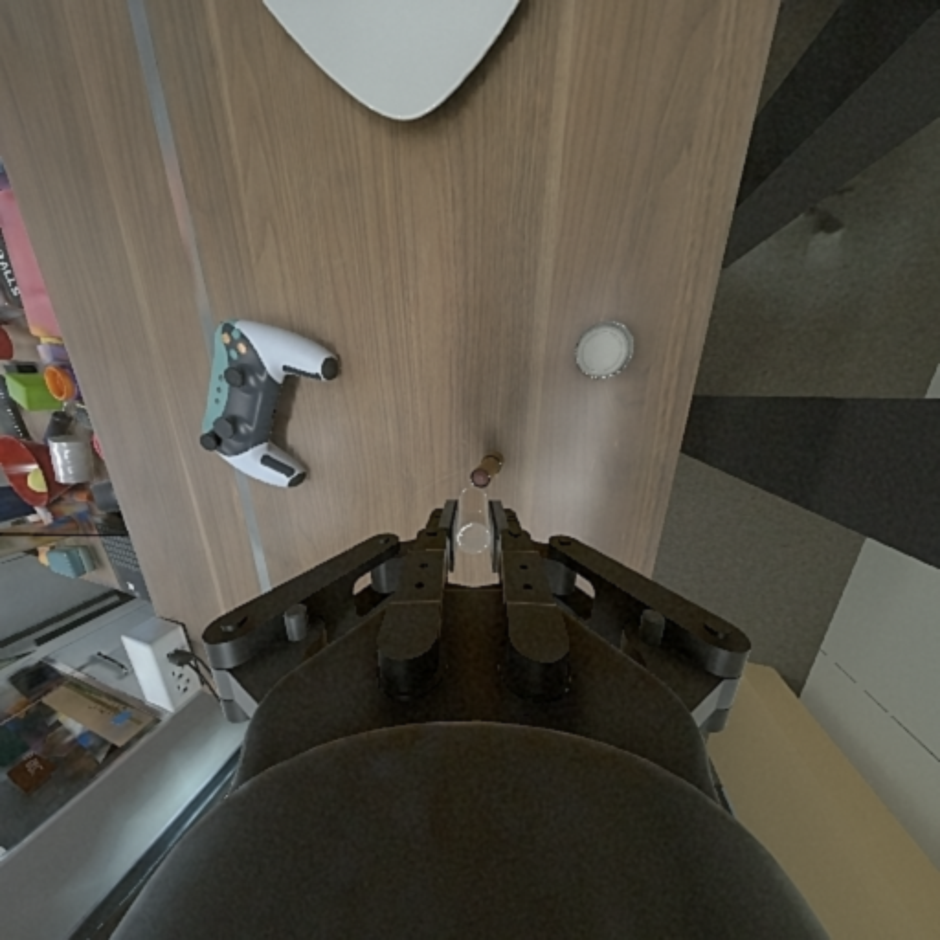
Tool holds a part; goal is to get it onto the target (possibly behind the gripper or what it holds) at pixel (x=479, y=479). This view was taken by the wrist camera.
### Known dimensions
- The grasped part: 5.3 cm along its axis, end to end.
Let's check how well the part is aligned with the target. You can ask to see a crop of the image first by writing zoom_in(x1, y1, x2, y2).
zoom_in(370, 390, 560, 580)
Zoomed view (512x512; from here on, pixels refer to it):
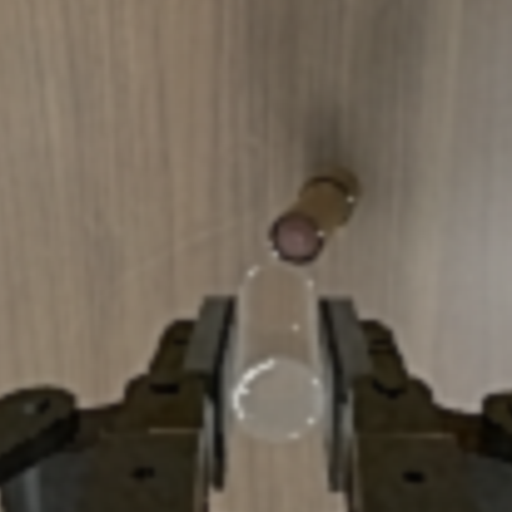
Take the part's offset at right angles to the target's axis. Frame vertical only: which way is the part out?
Toward the bottom
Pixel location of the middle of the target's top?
[293, 242]
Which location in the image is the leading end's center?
[276, 294]
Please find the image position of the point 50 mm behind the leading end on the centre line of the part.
[277, 393]
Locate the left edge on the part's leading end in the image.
[239, 294]
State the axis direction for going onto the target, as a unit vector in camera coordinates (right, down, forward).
[0.26, -0.25, 0.93]
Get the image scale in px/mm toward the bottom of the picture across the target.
3.6
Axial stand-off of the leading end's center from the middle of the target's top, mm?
Hard to tell at this size: about 3 to 25 mm. A closer look would help.
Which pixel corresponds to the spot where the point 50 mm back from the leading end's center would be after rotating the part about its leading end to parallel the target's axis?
[207, 388]
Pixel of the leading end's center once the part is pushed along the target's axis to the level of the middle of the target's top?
[294, 269]
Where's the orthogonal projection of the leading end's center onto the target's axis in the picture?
[274, 264]
